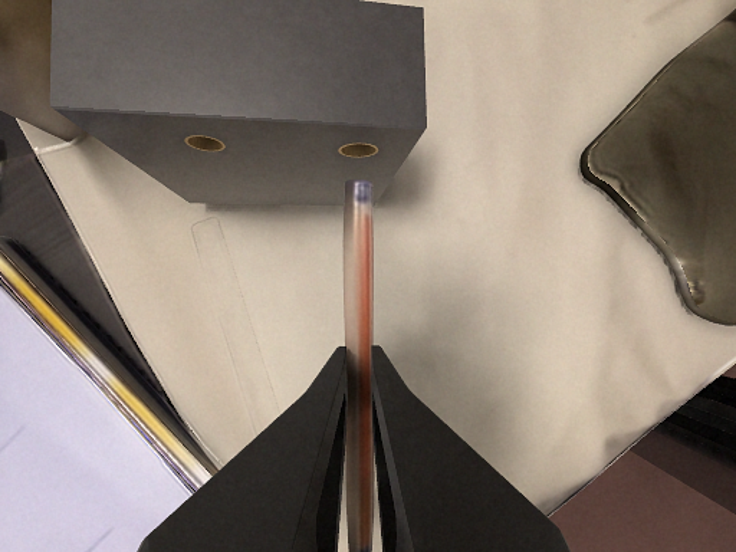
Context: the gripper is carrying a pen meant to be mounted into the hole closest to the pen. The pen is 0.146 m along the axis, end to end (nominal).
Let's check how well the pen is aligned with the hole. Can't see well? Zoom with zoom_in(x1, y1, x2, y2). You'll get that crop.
zoom_in(260, 110, 440, 290)
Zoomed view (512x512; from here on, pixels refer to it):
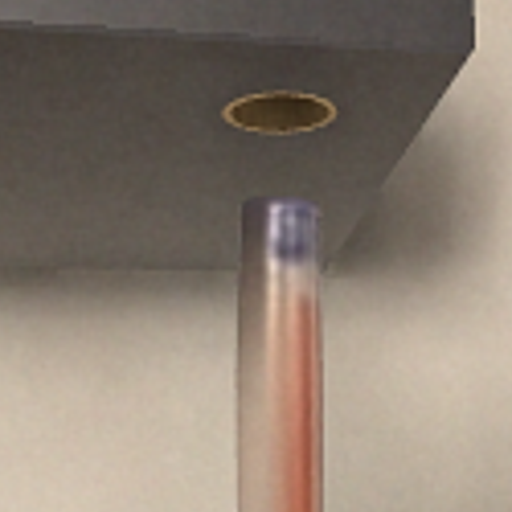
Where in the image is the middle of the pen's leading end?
(280, 204)
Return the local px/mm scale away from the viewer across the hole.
3.6
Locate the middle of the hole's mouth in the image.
(280, 113)
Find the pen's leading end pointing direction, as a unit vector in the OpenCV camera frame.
[0.00, -1.00, -0.05]
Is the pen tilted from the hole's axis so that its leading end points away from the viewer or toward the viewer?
toward
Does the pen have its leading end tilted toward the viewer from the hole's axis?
yes
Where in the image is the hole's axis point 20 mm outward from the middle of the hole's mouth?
(283, 282)
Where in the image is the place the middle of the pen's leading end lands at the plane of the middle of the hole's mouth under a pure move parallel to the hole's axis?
(278, 115)
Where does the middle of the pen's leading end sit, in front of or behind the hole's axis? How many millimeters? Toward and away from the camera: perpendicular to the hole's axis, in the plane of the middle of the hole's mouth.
0.6 mm behind
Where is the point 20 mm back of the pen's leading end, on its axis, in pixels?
(281, 375)
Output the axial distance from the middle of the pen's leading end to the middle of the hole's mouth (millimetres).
10.5
